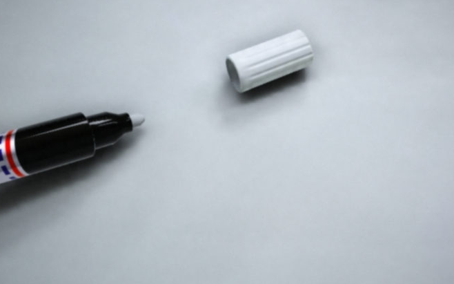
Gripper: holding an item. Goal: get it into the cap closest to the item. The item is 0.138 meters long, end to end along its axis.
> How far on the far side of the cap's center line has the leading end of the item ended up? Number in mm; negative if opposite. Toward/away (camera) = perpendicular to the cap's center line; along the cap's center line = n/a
1

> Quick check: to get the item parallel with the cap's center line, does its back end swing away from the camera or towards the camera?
Away

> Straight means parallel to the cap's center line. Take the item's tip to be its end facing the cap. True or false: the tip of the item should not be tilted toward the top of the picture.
False

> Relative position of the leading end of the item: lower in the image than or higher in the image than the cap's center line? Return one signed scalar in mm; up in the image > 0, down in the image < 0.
-3

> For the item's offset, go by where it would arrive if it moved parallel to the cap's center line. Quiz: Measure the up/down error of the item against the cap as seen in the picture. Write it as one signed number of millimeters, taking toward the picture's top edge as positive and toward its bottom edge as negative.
-3 mm

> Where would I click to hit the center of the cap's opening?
(233, 74)

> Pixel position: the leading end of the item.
(145, 117)

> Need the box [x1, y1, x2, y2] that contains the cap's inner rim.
[226, 58, 240, 90]

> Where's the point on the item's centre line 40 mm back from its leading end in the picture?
(30, 149)

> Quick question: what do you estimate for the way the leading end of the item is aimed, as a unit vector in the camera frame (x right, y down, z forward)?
[0.87, -0.27, 0.41]

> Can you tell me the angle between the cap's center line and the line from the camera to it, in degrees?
75.3°

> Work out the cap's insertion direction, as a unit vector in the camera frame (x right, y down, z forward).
[0.90, -0.36, 0.25]

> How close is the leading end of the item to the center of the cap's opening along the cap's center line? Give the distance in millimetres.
34 mm

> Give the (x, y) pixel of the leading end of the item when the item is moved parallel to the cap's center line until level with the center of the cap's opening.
(235, 82)

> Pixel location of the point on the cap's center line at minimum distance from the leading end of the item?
(142, 109)

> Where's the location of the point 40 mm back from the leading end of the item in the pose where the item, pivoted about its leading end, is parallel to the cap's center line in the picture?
(31, 161)
